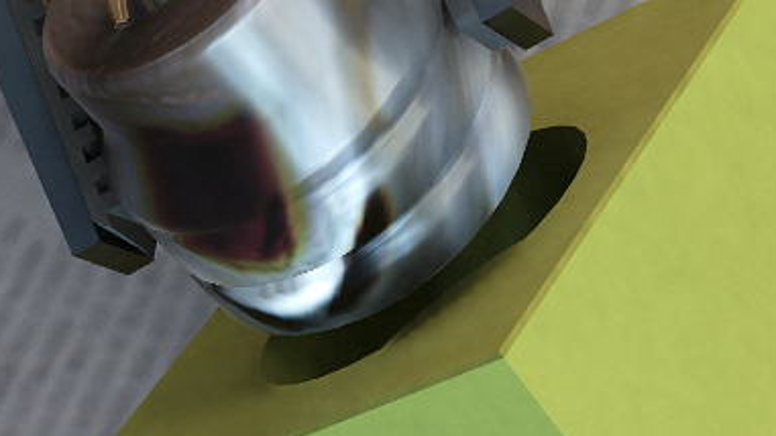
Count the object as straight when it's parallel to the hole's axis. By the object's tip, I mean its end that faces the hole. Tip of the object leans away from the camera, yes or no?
Yes
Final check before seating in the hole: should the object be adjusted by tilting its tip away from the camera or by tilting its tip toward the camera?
It should be adjusted by tilting its tip 20° toward the camera.
